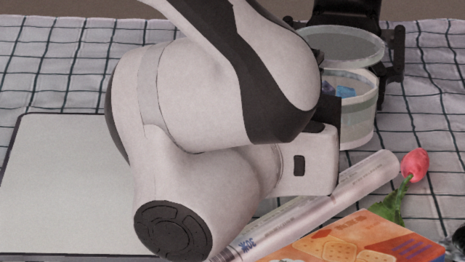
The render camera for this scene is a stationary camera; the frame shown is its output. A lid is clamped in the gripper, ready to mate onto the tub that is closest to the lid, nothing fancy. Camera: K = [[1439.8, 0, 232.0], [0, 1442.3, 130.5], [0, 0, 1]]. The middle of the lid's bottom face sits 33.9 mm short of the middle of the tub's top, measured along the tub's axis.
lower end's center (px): x=334, y=51
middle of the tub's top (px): x=332, y=80
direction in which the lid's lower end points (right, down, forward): [-0.03, 0.90, 0.43]
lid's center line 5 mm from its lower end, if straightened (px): x=334, y=46
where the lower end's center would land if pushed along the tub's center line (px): x=333, y=81

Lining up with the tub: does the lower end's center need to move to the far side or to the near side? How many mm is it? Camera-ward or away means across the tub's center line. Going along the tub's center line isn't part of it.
Can't tell exactly from this view: somewhere between 1 mm to the near side and 11 mm to the far side. A closer look or another angle would help.
